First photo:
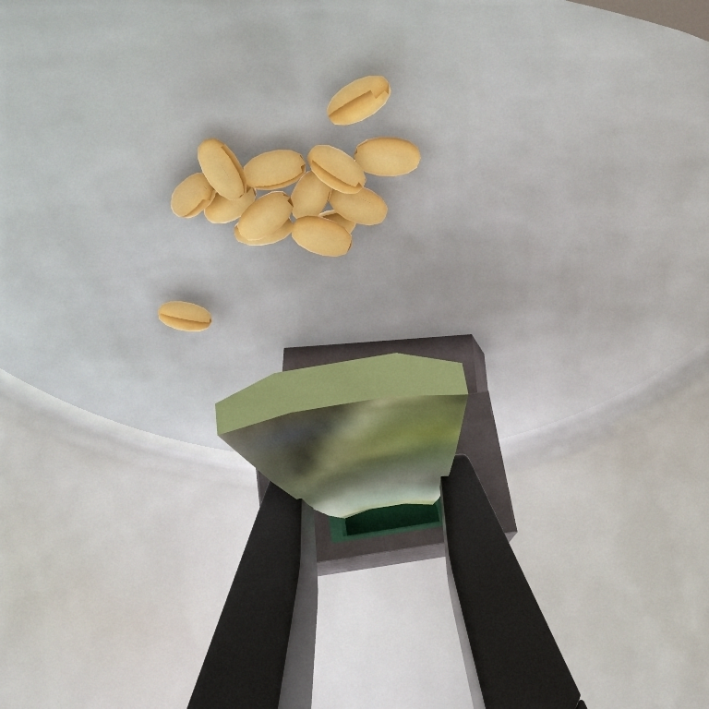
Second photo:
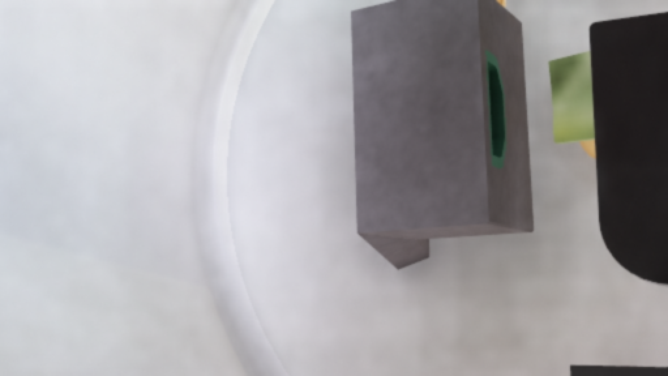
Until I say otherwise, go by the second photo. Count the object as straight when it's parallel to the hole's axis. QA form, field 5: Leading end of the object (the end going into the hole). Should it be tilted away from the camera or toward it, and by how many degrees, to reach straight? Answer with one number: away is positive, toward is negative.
-2°
